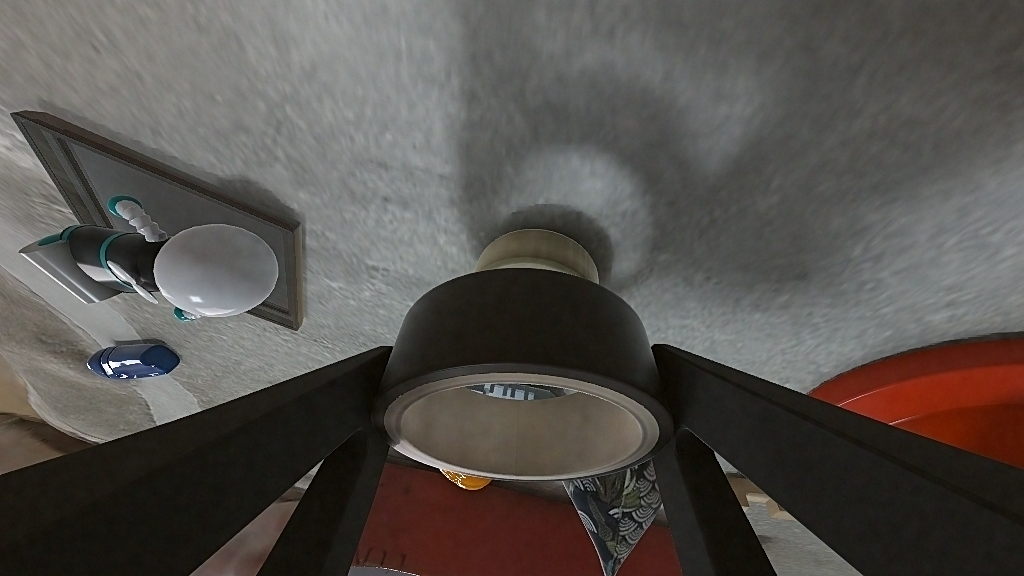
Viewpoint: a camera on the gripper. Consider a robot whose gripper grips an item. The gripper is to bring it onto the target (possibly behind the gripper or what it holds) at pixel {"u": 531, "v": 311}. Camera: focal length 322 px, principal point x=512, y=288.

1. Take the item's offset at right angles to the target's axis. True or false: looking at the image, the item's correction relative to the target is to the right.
True

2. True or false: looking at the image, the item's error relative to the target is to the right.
False

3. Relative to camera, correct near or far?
Far

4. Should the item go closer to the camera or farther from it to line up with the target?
Farther

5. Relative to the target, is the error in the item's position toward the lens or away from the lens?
Toward the lens

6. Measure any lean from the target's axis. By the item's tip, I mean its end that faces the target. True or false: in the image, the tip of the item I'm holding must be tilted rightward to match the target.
True

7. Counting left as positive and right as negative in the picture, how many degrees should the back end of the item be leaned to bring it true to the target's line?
6°
